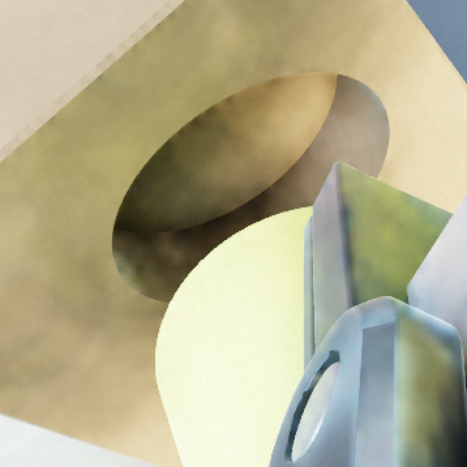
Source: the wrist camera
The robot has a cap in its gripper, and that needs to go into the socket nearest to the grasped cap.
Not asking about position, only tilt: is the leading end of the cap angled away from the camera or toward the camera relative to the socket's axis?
away
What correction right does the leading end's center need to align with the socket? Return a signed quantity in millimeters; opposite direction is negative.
3.9
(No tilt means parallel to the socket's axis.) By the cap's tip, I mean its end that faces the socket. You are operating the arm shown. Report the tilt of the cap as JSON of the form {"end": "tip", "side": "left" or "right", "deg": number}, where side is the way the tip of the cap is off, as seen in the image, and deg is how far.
{"end": "tip", "side": "right", "deg": 3.3}
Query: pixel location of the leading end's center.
[307, 341]
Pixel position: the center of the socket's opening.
[256, 195]
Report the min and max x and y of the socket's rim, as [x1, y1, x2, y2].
[112, 72, 389, 302]
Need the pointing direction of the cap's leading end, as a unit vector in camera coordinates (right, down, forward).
[-0.28, -0.43, 0.86]
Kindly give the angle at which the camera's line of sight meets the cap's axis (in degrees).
39.0
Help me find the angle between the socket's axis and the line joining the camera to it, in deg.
55.4
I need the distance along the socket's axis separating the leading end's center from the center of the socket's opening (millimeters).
17.4
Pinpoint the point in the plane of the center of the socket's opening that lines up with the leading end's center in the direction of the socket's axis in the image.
[227, 218]
